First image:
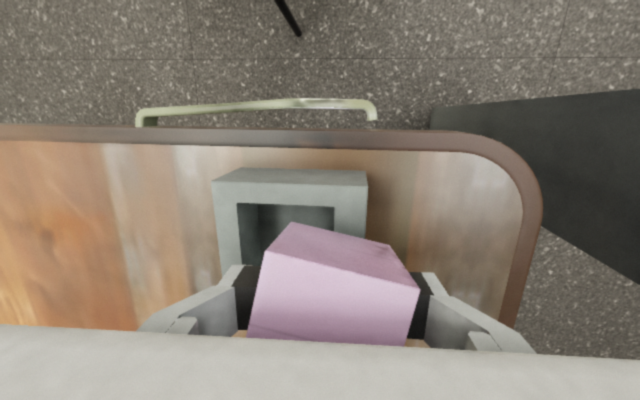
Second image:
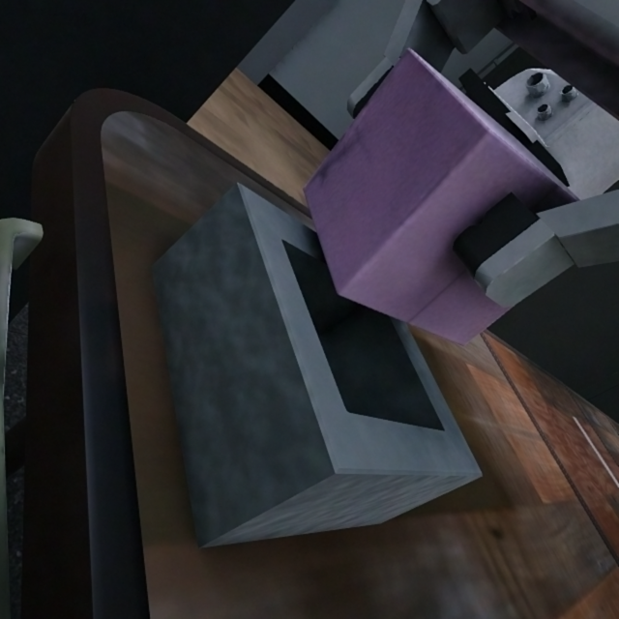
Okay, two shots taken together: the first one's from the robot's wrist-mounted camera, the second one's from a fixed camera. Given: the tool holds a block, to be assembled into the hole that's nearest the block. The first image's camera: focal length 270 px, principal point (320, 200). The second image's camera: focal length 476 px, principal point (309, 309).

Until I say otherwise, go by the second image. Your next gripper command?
Tilt the block's back end 9.3° toward the bottom of the picture and 7.8° to the far side, pivoting on its leading end. Roll it 11.9° counterclockwise, as seen from its back end. Shift the block 14.9 mm toward the bottom of the picture and 20.9 mm to the near side. Then push it straight in.

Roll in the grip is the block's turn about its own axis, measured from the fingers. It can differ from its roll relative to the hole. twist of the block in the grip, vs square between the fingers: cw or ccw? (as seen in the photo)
cw
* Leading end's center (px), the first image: (328, 280)
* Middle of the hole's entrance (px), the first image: (285, 250)
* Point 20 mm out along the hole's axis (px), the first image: (275, 270)
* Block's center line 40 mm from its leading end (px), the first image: (325, 326)
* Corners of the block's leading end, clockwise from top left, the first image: (291, 220), (390, 244), (364, 338), (269, 314)
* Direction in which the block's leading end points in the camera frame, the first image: [0.06, -0.10, 0.99]
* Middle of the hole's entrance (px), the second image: (366, 338)
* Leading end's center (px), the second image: (380, 266)
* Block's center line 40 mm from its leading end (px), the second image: (478, 162)
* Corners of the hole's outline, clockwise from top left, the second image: (280, 238), (378, 294), (445, 431), (346, 412)
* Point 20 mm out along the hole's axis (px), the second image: (427, 298)
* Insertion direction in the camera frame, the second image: [-0.73, 0.55, 0.40]
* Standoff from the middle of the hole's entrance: 9.8 mm
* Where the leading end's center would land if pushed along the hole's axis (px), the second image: (355, 284)
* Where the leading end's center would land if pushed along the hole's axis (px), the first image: (330, 269)

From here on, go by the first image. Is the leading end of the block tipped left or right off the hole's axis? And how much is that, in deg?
Left, 0.4°
